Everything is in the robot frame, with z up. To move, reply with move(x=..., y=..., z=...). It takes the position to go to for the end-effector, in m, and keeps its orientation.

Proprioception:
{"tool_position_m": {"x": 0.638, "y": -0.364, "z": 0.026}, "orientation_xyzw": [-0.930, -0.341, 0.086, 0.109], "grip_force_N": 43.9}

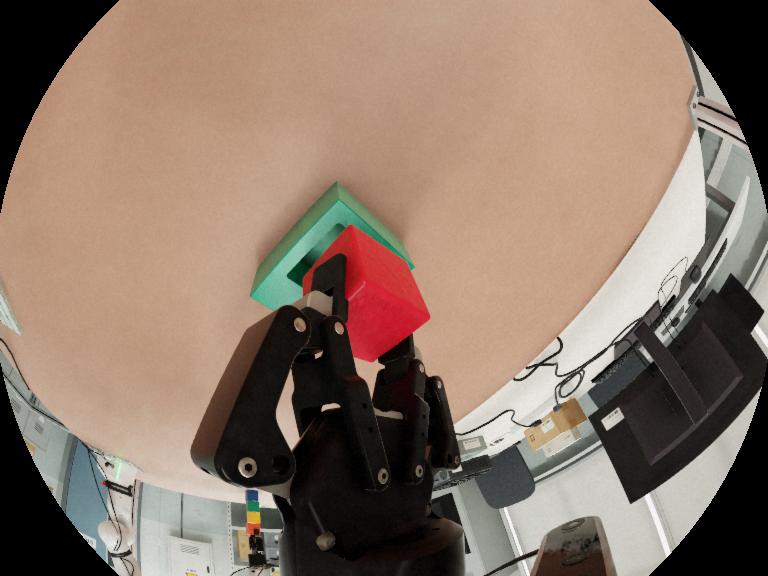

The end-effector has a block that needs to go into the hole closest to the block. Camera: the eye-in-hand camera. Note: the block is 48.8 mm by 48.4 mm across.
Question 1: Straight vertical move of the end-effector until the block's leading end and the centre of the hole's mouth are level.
move(x=0.638, y=-0.364, z=0.015)
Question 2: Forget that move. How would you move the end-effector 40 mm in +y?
move(x=0.638, y=-0.324, z=0.026)
